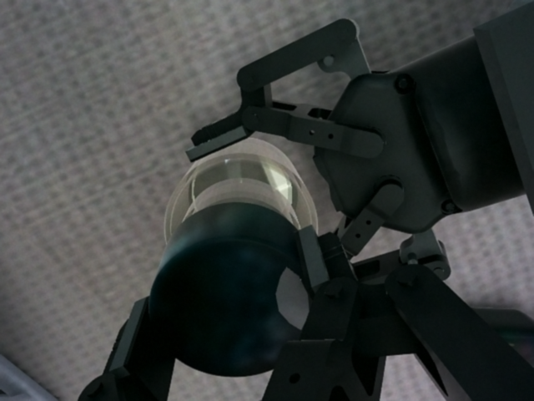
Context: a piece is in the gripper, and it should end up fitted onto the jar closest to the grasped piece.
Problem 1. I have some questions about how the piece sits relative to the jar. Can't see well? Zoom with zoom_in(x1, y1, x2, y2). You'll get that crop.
zoom_in(80, 131, 350, 401)
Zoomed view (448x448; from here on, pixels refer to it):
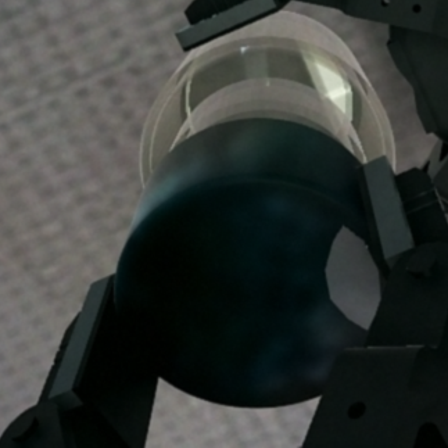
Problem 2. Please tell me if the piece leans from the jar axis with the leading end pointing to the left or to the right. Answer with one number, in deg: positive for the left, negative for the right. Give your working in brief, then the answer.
Leading end at (261, 229)
20 mm back along its center line: (259, 279)
If it were straight, that would be at (258, 266)
The difference has a component of 1.6 px to the right
At about 4.61 px/mm, that's 1.6 / 4.61 = 0.3 mm
Its back end leans asin(0.3 / 20) = 1° that way, so its leading end points to the left
Answer: 1
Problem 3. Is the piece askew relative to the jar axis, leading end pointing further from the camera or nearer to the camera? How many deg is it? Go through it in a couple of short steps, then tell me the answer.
Leading end at (261, 229)
20 mm back along its center line: (259, 279)
If it were straight, that would be at (258, 266)
The difference has a component of 13.2 px further from the camera
At about 4.21 px/mm, that's 13.2 / 4.21 = 3.1 mm
Its back end leans asin(3.1 / 20) = 9° that way, so its leading end points nearer to the camera
Answer: Nearer, 9°
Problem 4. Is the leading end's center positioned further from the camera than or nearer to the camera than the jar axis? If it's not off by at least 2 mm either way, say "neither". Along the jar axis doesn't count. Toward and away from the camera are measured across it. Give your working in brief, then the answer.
Leading end at (261, 229), jar at (266, 207)
Gap along the axis ≈ 6.0 mm
Pushed straight on, it lands at (261, 219)
Its miss has a component of 12.8 px further from the camera
Scale that way ≈ 3.72 px/mm
Offset = 12.8 / 3.72 = 3.4 mm
Answer: Further
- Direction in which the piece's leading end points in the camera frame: [-0.04, -0.40, 0.92]
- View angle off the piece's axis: 33°
